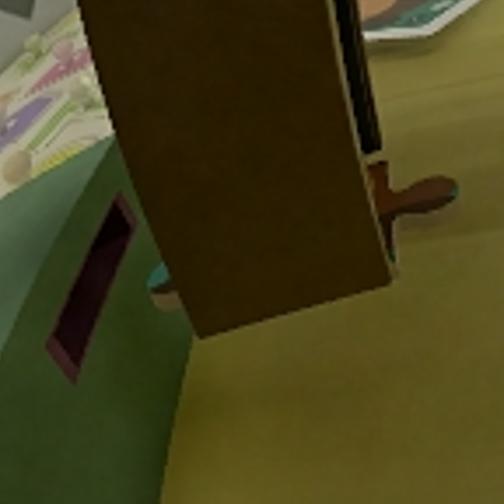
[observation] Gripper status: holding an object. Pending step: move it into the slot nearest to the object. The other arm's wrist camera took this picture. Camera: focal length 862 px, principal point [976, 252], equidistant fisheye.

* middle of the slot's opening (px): [96, 277]
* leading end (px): [151, 289]
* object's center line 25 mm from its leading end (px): [299, 240]
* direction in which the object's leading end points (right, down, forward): [-0.81, 0.26, -0.52]
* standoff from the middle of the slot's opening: 8.3 mm
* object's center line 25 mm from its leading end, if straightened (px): [287, 226]
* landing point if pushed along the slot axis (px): [111, 308]
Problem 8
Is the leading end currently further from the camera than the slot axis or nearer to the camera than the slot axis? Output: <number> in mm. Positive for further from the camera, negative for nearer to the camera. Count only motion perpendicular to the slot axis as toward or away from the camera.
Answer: +1.0
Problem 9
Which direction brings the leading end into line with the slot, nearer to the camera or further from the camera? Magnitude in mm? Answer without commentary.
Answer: 1.0 mm nearer
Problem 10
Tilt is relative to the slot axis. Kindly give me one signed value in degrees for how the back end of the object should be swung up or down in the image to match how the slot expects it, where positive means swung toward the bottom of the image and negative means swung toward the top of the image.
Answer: -6°
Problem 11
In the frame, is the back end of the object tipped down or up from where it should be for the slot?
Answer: down
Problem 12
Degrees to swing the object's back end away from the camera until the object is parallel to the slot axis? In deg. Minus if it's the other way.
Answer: -9
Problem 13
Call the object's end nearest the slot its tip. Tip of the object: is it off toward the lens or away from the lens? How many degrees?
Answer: Toward the lens, 9°
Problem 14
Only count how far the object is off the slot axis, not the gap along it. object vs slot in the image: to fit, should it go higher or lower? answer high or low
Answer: high
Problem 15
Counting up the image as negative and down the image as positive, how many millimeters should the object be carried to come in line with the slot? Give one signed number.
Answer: -5.0 mm
